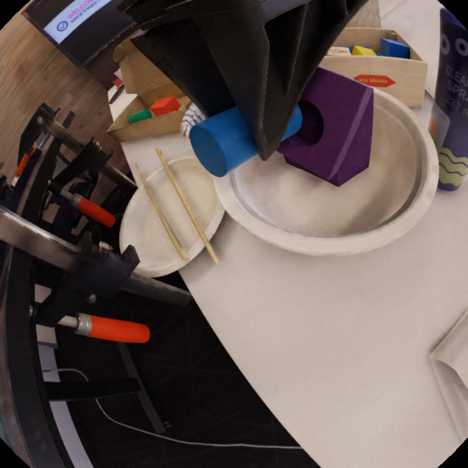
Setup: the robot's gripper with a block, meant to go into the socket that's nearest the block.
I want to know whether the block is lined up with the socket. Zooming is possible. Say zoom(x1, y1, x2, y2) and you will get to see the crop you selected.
zoom(190, 70, 370, 250)
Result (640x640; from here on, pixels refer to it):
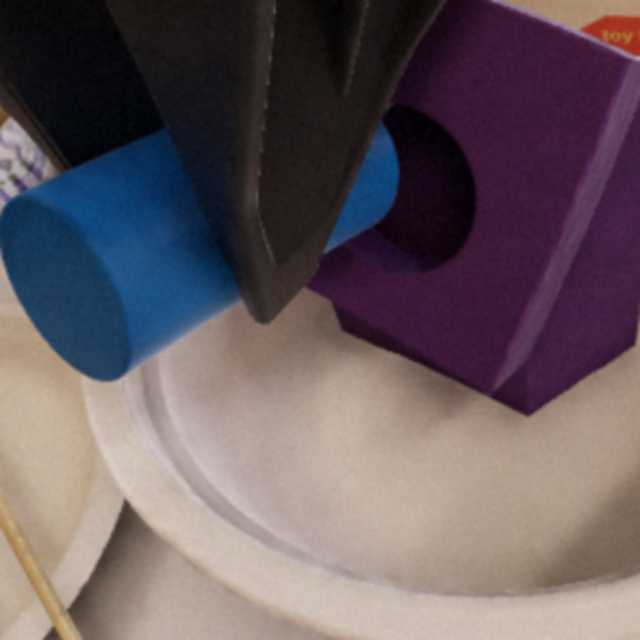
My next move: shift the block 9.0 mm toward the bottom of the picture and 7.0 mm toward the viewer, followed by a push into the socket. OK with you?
No. Tilt the block's rear end 7° toward the top of the picture and 10° toward the viewer, pivoting on its leading end. Then make that move, and slide it straight in.
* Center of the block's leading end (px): [330, 155]
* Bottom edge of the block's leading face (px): [361, 229]
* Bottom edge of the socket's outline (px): [416, 274]
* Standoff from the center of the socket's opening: 5.0 mm
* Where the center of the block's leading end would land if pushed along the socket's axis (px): [344, 151]
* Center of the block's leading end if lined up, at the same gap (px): [378, 194]
